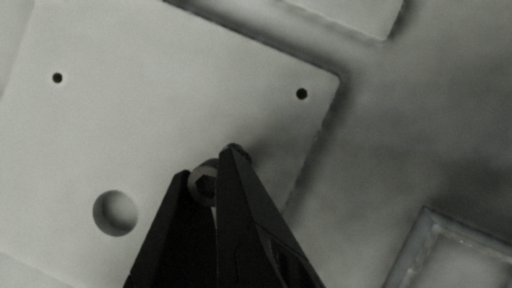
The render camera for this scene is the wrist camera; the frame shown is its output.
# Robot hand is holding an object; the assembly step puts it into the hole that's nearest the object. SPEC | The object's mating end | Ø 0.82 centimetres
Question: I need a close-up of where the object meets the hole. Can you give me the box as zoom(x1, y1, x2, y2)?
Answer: zoom(190, 110, 290, 210)
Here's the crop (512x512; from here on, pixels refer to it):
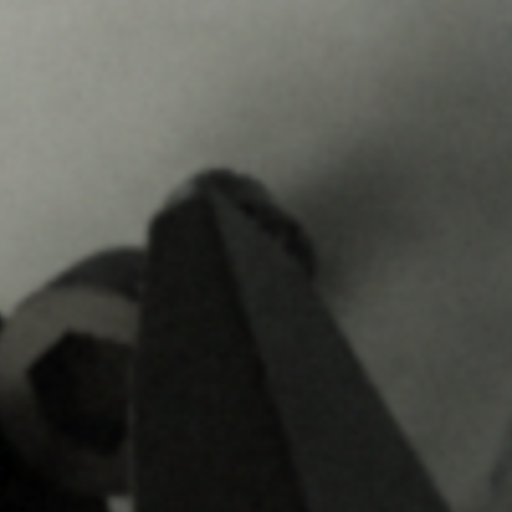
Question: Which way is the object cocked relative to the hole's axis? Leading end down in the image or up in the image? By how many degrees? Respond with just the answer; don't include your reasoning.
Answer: 7° up
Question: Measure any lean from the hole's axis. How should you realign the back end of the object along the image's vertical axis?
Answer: Tilt it up
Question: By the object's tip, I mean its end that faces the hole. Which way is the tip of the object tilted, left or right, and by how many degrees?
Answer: Right, 10 degrees
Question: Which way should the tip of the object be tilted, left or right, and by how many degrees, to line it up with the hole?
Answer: Left, 10 degrees
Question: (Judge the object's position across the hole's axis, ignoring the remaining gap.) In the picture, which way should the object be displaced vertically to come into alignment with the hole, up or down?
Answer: Up
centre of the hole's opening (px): (223, 235)
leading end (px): (256, 258)
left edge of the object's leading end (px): (198, 254)
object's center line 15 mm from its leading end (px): (173, 325)
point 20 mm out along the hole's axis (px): (163, 282)
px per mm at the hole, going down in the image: 14.6
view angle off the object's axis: 26°
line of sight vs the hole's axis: 13°
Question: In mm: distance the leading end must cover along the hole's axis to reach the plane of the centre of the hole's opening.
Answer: Unclear when looking along the axis: roughly 0 to 13 mm. A side view would help.
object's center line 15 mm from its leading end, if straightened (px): (215, 295)
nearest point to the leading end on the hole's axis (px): (214, 242)
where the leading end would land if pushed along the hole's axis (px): (265, 251)
